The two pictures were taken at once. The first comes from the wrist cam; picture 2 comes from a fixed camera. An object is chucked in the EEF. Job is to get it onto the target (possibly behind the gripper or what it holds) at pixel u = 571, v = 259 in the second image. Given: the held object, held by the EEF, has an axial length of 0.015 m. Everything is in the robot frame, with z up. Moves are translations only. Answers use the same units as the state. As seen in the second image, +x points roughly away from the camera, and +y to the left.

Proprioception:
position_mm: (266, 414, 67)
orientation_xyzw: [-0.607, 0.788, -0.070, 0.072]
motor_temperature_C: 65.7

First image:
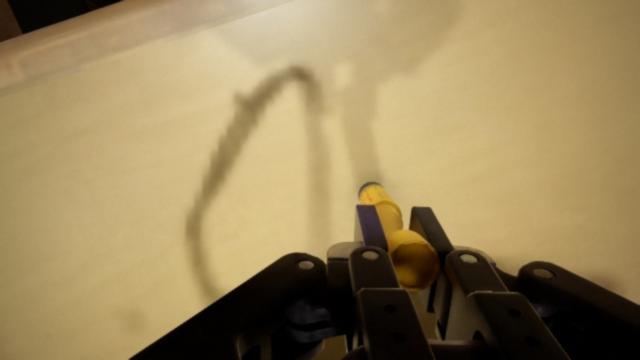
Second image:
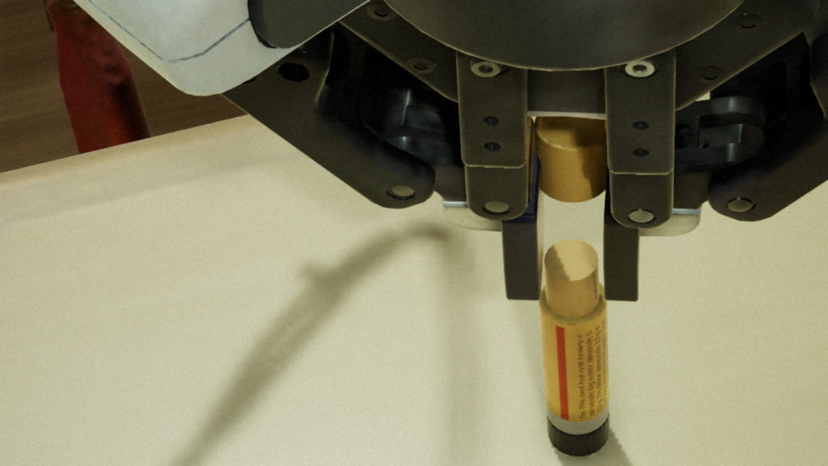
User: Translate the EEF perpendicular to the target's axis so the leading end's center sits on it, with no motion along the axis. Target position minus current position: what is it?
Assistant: (2, 1, 0)

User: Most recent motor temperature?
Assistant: 65.7 C
